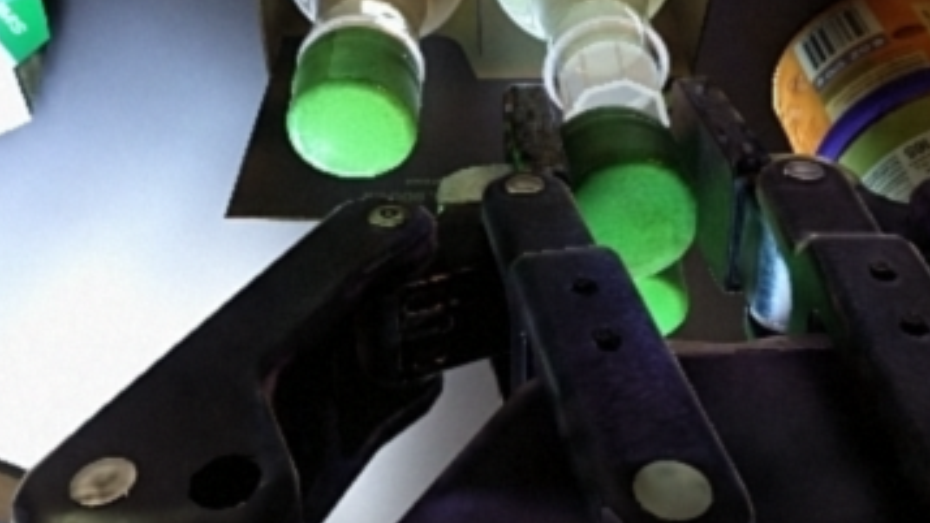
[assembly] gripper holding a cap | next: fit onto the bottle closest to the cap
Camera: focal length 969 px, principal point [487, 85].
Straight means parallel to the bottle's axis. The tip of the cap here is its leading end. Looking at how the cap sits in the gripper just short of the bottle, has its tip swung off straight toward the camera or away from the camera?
Its tip has swung 12° away from the camera.
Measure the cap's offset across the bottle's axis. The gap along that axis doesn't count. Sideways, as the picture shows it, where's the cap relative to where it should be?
Too far left
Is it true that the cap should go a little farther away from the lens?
Yes
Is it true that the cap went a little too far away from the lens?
No
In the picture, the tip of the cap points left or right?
left
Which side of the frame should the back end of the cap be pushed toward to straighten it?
Left
